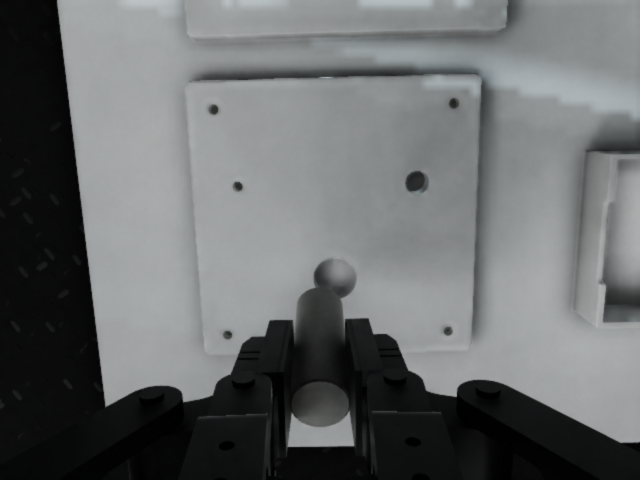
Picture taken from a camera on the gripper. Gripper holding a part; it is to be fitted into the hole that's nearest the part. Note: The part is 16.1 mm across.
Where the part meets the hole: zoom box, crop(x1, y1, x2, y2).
crop(180, 200, 430, 450)
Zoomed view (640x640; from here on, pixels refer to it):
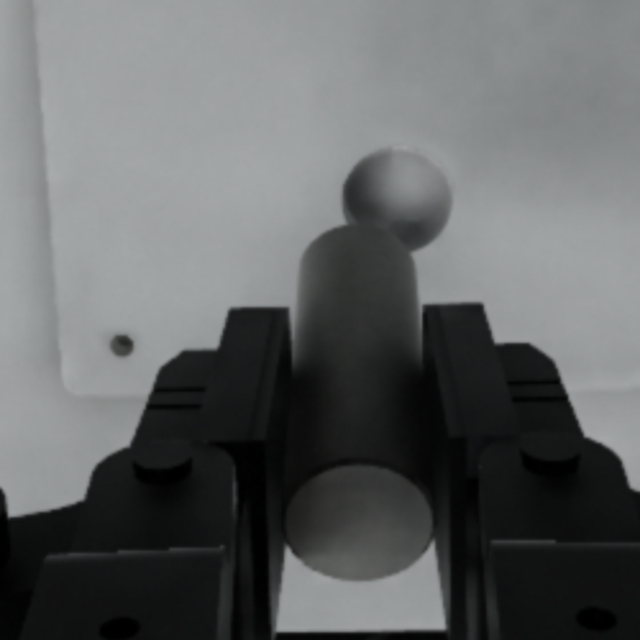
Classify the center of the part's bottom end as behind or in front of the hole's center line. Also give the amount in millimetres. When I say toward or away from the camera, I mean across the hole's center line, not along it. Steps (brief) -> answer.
Leading end at (357,274), hole at (397,200)
Gap along the axis ≈ 29.2 mm
Pushed straight in, it lands at (360,212)
Its miss has a component of 11.8 px away from the viewer
Scale that way ≈ 6.12 px/mm
Offset = 11.8 / 6.12 = 1.9 mm
So: Behind, 1.9 mm
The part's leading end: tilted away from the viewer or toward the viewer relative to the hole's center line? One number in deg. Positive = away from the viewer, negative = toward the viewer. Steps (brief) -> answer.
If it were straight, the part would be seen about 19° from end-on
It's seen about 31° from end-on
Its back end leans 31 - 19 = 12° away from the viewer, so its leading end points toward the viewer
So: -12
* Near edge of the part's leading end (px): (356,222)
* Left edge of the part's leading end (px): (297,274)
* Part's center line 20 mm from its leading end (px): (357,358)
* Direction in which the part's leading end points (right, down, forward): [0.00, -0.40, 0.92]
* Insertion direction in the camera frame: [0.01, -0.21, 0.98]
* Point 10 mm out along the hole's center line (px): (398,219)
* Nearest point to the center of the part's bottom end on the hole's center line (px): (400,260)
